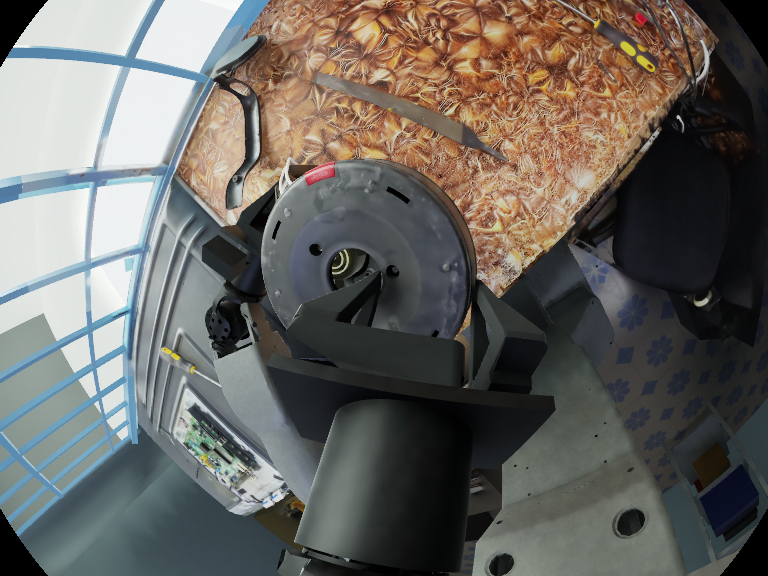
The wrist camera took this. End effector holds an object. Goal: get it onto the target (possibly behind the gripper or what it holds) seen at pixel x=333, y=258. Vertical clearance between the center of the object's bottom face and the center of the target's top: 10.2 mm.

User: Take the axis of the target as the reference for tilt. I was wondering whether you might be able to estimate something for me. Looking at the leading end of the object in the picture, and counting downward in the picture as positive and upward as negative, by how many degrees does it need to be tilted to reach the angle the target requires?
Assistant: +2°
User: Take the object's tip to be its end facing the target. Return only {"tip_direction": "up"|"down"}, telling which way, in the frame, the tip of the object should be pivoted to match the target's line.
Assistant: {"tip_direction": "down"}
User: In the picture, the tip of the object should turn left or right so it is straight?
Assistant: left
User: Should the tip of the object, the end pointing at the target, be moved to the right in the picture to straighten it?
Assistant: No
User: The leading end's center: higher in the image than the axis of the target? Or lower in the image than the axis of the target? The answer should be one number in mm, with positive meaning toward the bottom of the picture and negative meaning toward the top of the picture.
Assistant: 3
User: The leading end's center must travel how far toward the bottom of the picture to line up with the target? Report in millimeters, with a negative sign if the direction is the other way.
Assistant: -3
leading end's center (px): (367, 268)
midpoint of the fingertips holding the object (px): (427, 282)
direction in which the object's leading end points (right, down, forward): [0.33, -0.34, 0.88]
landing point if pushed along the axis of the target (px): (371, 264)
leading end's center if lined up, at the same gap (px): (328, 261)
